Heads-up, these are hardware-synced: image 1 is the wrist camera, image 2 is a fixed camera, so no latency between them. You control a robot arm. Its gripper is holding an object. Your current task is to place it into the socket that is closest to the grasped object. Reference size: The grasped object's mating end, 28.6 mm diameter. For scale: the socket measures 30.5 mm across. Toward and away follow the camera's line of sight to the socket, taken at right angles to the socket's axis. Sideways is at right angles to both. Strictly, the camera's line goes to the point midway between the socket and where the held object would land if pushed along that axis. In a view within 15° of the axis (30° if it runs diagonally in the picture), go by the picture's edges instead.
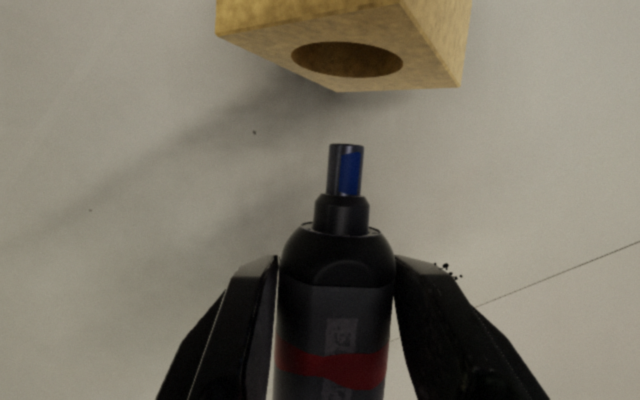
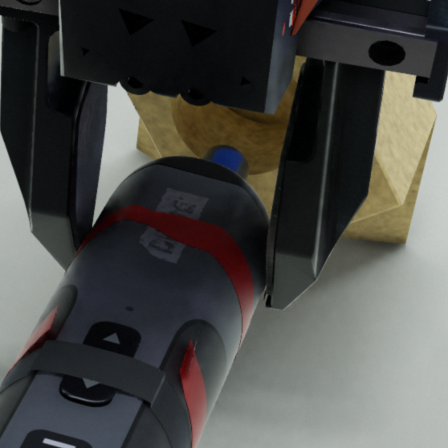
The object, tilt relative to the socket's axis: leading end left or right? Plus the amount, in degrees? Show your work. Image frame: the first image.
Leading end at [346, 144]
50 mm back along its center line: [333, 309]
If it were straight, that would be at [330, 308]
The difference has a component of 2.7 px right
At about 3.26 px/mm, that's 2.7 / 3.26 = 0.8 mm
Its rear end leans asin(0.8 / 50) = 1° that way, so its leading end points left
So: Left, 1°
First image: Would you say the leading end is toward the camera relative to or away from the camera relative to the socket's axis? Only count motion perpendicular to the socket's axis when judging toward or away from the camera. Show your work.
The first image: leading end at [346, 144], socket at [346, 62]
The second image: leading end at [225, 166], socket at [239, 111]
Let g be the gap along the axis, d the offset away from the first image's camera, and s the offset to the right in the first image
s ≈ 2.3 mm
In the first image it looks 21.8 mm out along the axis: 0.96 g + 0.28 d = 21.8
In the second image it looks 11.4 mm out along the axis: 0.46 g + 0.8 d - 0.37 s = 11.4
Solving: g = 21.9 mm, d = 2.7 mm
So: Away
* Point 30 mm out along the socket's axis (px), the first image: [336, 171]
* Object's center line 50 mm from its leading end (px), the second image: [168, 279]
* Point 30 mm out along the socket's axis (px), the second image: [205, 170]
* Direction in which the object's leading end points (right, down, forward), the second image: [0.15, -0.45, 0.88]
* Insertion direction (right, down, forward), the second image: [0.17, -0.45, 0.88]
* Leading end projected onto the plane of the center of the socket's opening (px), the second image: [249, 123]
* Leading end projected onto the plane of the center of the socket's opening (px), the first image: [354, 65]
